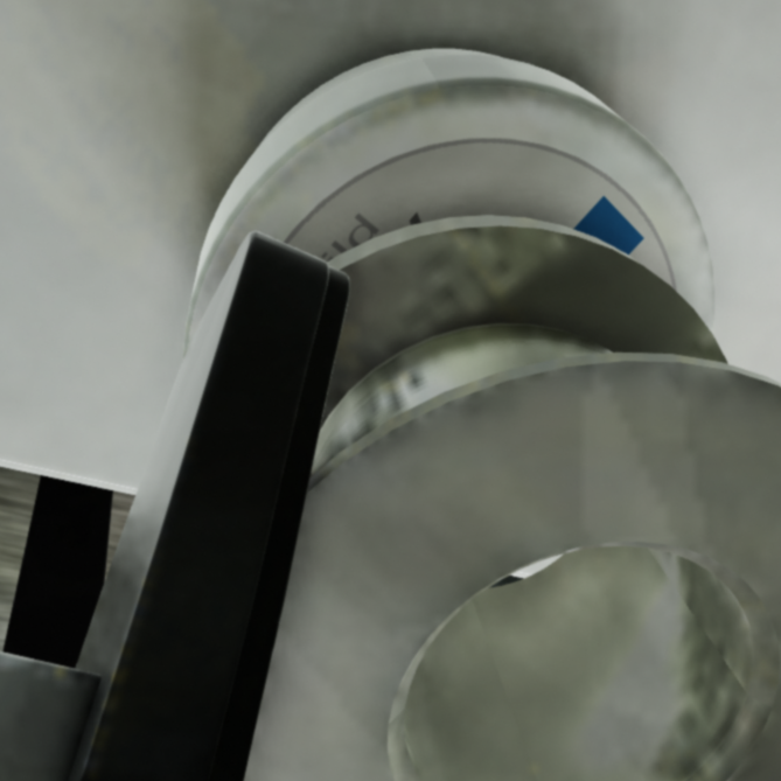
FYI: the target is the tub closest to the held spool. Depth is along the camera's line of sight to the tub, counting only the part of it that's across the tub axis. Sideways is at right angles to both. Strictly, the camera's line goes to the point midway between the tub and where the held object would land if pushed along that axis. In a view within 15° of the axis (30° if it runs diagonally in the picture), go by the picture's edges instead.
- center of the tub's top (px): (474, 370)
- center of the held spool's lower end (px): (485, 480)
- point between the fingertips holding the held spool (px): (583, 416)
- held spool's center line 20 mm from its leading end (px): (540, 587)
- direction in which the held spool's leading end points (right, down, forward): [-0.29, -0.41, 0.87]
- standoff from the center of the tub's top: 20.5 mm
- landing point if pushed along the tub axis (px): (439, 389)
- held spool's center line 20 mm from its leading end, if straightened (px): (549, 606)
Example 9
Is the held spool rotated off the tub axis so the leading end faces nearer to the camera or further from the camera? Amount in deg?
6° further
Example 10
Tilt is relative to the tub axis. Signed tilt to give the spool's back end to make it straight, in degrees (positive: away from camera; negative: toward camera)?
+6°
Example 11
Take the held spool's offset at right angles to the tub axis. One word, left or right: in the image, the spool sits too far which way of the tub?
left
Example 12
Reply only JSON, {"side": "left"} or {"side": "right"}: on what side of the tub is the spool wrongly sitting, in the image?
{"side": "left"}
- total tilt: 6°
